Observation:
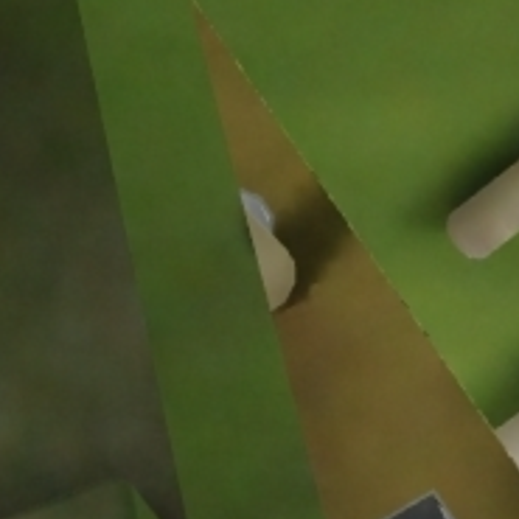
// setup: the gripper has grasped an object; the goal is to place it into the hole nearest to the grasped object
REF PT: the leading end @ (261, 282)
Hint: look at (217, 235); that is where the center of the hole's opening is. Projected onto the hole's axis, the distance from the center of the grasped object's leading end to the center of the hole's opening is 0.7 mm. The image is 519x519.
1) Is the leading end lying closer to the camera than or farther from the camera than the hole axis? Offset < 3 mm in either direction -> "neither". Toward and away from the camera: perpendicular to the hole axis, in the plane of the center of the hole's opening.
Closer
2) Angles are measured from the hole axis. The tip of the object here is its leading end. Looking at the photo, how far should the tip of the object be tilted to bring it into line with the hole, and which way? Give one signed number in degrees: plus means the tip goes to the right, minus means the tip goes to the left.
-9°
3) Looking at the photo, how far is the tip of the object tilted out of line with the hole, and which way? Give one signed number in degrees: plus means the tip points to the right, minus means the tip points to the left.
9°
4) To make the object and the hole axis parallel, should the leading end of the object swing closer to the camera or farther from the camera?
Closer
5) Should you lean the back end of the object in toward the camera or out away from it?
away
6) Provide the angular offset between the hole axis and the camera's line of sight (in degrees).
40
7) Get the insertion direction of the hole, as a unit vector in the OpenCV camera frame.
[0.36, 0.64, 0.68]
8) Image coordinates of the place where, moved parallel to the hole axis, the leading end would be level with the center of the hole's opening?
(265, 289)
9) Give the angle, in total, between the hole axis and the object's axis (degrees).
12
